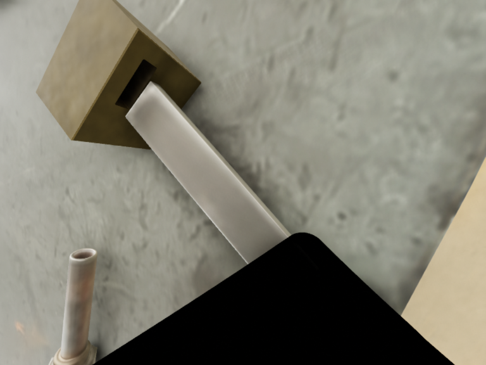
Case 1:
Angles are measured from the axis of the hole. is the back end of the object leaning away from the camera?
yes
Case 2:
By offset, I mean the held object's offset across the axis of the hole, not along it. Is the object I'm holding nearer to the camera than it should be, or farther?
It's farther than it should be.
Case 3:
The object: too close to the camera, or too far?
Too far
